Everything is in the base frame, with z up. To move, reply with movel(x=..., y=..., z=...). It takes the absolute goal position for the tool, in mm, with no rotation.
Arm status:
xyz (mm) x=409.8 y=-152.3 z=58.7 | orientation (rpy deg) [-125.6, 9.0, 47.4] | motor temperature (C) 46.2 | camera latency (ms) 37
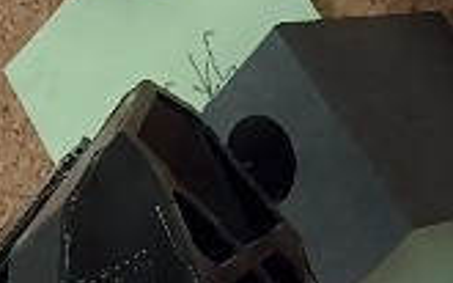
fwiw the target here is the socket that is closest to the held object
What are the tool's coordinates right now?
x=409.8 y=-152.3 z=58.7
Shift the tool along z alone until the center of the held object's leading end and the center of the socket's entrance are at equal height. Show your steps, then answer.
Now at x=409.8 y=-152.3 z=58.7
Move by x=0.0 y=0.0 z=-1.0
x: 409.8 + 0.0 = 409.8
y: -152.3 + 0.0 = -152.3
z: 58.7 - 1.0 = 57.7
Final answer: movel(x=409.8, y=-152.3, z=57.7)
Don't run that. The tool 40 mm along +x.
movel(x=449.8, y=-152.3, z=58.7)
